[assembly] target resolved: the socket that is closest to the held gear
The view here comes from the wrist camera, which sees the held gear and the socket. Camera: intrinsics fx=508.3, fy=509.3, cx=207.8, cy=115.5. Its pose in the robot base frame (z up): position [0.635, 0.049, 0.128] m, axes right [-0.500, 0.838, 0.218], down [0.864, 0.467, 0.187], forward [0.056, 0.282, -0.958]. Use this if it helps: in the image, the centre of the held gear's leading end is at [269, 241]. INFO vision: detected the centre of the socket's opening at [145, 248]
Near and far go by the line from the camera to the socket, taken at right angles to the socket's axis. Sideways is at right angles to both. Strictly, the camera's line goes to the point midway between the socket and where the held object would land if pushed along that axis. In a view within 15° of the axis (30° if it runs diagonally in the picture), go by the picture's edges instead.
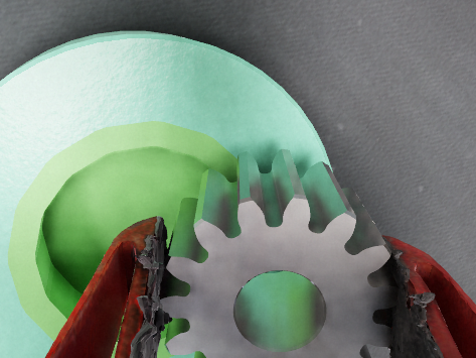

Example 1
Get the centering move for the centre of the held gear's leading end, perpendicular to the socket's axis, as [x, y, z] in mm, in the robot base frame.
[15.4, -21.6, 0.0]
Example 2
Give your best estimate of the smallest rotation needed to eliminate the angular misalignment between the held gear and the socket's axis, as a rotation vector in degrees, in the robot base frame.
[-12, -10, 0]
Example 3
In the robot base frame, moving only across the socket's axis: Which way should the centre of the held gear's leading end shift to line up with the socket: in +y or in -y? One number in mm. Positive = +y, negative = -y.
-22
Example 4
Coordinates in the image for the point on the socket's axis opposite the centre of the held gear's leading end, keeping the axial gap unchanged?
[148, 262]
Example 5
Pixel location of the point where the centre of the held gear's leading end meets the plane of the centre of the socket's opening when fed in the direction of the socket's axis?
[259, 228]
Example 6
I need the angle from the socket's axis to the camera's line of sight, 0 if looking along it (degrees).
26°
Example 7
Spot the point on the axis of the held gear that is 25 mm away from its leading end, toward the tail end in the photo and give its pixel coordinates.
[279, 311]
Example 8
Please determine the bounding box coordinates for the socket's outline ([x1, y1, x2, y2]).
[36, 148, 244, 341]
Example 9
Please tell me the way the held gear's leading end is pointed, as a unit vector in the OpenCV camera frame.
[0.05, -0.24, 0.97]
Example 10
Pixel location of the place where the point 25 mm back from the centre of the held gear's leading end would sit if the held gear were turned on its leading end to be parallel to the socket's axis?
[318, 303]
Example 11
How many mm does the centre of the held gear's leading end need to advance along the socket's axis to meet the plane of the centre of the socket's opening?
7 mm
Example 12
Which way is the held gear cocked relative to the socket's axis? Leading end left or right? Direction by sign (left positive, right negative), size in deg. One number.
-15
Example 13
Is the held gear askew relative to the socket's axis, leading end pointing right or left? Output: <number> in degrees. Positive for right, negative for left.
15
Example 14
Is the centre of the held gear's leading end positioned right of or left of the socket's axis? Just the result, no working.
Right
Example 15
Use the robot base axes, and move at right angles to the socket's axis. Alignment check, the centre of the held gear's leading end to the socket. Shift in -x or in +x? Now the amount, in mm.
+x, 15 mm
